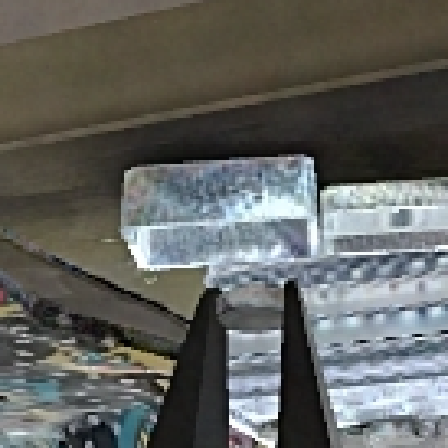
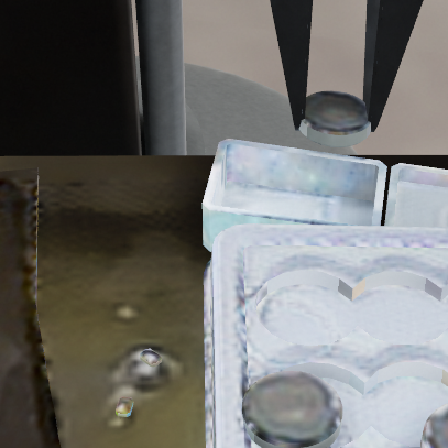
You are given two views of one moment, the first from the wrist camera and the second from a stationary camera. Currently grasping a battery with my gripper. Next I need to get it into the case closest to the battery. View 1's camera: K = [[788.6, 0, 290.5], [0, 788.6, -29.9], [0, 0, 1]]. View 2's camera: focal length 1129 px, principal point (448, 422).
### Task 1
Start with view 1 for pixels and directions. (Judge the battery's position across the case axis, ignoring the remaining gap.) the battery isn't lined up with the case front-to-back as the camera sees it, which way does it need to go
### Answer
back, away from the camera
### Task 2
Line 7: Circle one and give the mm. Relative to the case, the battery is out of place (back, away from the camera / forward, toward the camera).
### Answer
Forward, toward the camera, 4.2 mm
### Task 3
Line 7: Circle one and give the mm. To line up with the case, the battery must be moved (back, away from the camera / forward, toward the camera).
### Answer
Back, away from the camera, 4.2 mm
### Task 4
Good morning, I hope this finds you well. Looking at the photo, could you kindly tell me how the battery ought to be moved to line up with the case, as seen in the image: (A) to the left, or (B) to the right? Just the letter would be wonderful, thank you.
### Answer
A
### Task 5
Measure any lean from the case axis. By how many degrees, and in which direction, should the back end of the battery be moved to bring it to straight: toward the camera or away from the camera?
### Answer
2°, away from the camera
